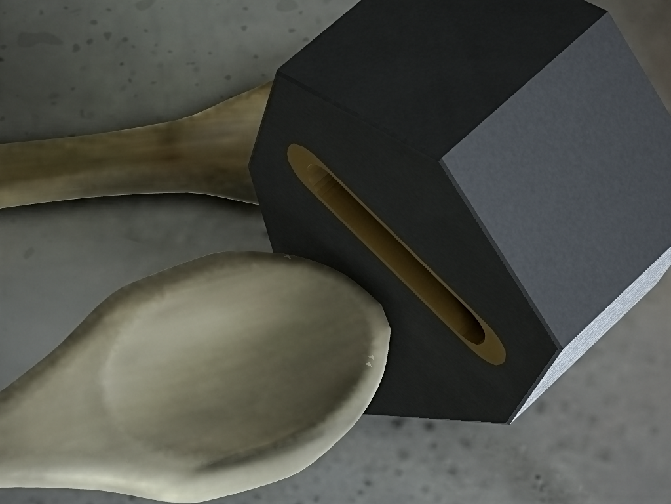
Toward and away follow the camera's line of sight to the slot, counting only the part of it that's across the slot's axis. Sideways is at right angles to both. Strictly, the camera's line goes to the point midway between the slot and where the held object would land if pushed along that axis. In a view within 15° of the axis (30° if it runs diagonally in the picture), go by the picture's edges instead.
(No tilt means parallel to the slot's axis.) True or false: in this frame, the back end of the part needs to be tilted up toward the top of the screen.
False

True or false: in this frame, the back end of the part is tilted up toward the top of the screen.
True

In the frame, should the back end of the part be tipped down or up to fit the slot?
down

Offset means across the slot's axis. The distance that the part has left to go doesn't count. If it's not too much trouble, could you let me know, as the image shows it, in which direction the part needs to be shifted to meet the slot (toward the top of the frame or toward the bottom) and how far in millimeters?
Toward the top of the frame, 9.4 mm

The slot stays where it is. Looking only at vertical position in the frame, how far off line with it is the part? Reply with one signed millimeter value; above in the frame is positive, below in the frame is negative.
-9.4 mm

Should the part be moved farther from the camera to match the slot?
No

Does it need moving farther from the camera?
No.

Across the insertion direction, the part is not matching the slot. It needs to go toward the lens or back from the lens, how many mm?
Toward the lens, 21.0 mm.

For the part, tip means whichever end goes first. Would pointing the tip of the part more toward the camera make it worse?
Yes
